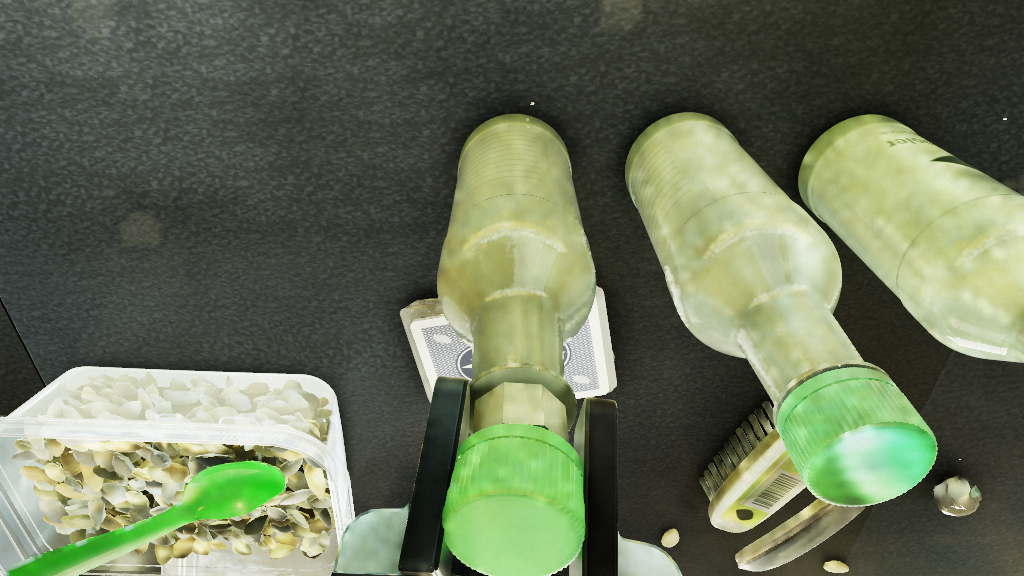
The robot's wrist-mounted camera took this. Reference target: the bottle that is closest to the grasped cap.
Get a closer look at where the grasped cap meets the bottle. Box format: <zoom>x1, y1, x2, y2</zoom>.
<zoom>440, 390, 610, 560</zoom>
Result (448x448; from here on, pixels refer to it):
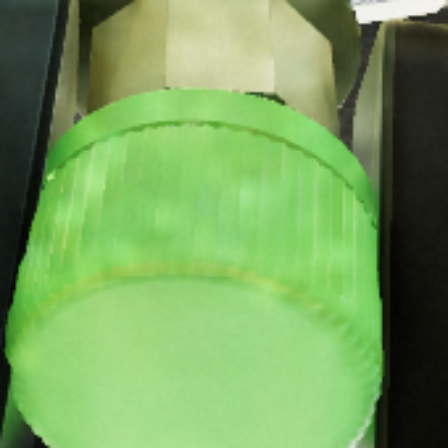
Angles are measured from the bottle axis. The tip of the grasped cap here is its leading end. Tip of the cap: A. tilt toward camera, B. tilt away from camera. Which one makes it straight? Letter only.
A
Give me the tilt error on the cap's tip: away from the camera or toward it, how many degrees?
Away from the camera, 2°
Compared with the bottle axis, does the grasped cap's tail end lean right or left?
left
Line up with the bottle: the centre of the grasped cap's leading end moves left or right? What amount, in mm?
0.2 mm right
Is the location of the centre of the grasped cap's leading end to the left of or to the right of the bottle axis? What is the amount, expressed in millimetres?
0.2 mm left
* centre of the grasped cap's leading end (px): (205, 214)
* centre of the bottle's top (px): (208, 181)
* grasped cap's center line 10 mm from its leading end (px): (195, 323)
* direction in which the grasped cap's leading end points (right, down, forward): [0.08, -0.51, 0.86]
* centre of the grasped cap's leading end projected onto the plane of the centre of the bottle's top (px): (205, 180)
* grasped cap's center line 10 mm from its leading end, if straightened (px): (207, 326)
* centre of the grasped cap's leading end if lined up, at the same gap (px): (208, 215)
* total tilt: 5 deg
